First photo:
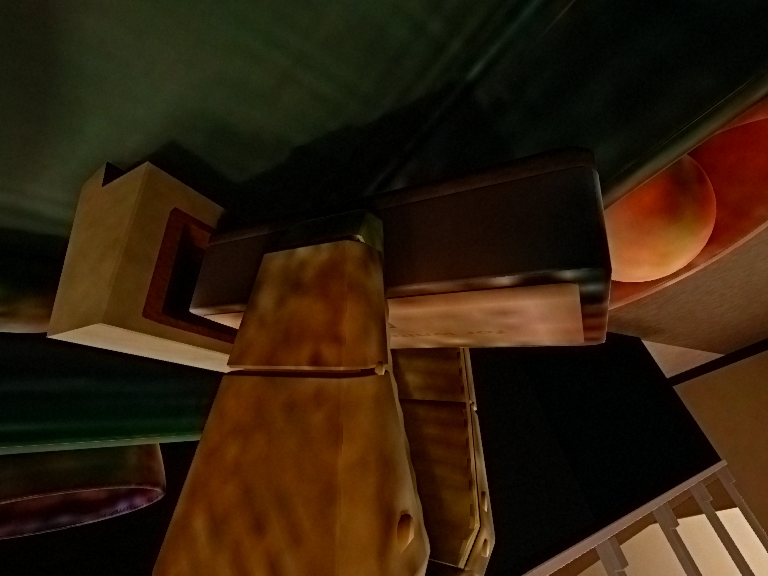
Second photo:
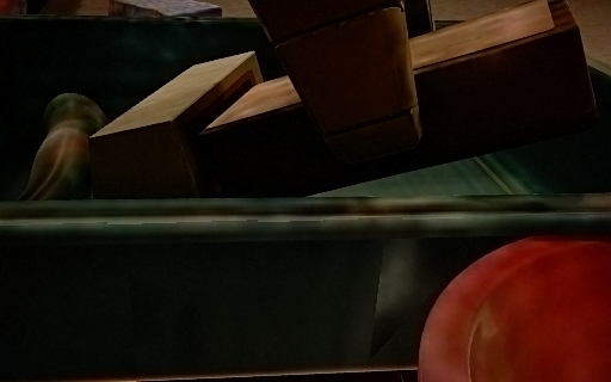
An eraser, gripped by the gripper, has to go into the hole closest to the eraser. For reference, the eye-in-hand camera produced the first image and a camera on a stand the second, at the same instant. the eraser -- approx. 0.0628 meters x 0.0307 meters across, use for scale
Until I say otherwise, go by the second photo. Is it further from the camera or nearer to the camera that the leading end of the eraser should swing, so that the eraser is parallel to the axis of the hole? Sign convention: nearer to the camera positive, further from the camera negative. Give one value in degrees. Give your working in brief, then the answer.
Leading end at (241, 144)
50 mm back along its center line: (364, 111)
If it were straight, that would be at (368, 119)
The difference has a component of 1.6 px nearer to the camera
At about 0.56 px/mm, that's 1.6 / 0.56 = 2.9 mm
Its tail end leans asin(2.9 / 50) = 3° that way, so its leading end points further from the camera
=> 3
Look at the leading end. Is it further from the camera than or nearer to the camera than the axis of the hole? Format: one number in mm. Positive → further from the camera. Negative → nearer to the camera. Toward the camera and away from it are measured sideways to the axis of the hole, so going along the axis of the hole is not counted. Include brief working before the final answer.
The second photo: leading end at (241, 144), hole at (238, 144)
The first photo: leading end at (260, 299), hole at (250, 297)
Let g be the gap along the axis, d the offset away from the second photo's camera, and s the offset downward in the second photo
s ≈ 0.4 mm
In the second photo it looks 1.0 mm out along the axis: 0.93 g + 0.37 d = 1.0
In the first photo it looks 3.5 mm out along the axis: 0.69 g - 0.51 d + 0.52 s = 3.5
Solving: g = 2.4 mm, d = -3.3 mm
=> -3.3
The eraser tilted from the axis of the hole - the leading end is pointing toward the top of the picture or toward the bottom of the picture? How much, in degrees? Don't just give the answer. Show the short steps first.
Leading end at (241, 144)
50 mm back along its center line: (364, 111)
If it were straight, that would be at (368, 119)
The difference has a component of 9.0 px toward the top of the picture
At about 2.82 px/mm, that's 9.0 / 2.82 = 3.2 mm
Its tail end leans asin(3.2 / 50) = 4° that way, so its leading end points toward the bottom of the picture
=> 4° down
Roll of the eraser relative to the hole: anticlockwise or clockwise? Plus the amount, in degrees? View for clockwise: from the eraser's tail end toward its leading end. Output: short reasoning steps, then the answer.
Across its leading end, its midline runs from (226, 108) to (255, 180)
Matched to the hole, that would run from (226, 108) to (255, 180)
So it's rolled about 0°
=> 0°
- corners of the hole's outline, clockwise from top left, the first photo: (185, 220), (308, 286), (301, 356), (161, 314)
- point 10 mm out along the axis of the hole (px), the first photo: (268, 292)
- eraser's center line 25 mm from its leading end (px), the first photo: (308, 294)
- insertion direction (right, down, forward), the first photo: [-0.87, 0.18, 0.46]
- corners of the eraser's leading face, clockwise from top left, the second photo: (195, 135), (252, 86), (277, 152), (227, 214)
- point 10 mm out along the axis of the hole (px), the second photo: (262, 139)
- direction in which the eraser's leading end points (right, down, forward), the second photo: [-0.91, 0.22, 0.36]
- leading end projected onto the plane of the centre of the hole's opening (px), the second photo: (235, 146)
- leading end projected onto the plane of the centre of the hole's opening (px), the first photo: (256, 300)
